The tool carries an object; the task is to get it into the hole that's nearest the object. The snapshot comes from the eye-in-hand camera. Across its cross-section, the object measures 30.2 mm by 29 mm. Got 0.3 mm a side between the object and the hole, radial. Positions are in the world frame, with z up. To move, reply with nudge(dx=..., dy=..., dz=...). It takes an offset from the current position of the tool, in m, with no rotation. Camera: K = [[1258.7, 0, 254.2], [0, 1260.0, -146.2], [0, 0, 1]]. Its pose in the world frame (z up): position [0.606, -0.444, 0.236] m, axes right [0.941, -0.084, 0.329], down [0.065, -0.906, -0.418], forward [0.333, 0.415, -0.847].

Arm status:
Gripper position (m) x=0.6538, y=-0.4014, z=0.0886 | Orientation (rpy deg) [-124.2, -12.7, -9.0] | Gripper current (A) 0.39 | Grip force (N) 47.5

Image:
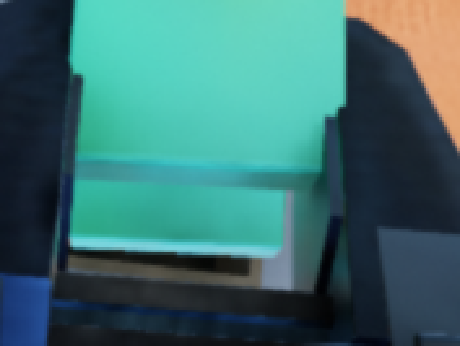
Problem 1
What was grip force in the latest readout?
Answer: 47.5 N
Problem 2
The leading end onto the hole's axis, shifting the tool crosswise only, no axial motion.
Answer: nudge(dx=0.0001, dy=-0.0002, dz=0.0000)
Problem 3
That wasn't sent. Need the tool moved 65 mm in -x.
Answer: nudge(dx=-0.0650, dy=0.0000, dz=0.0000)
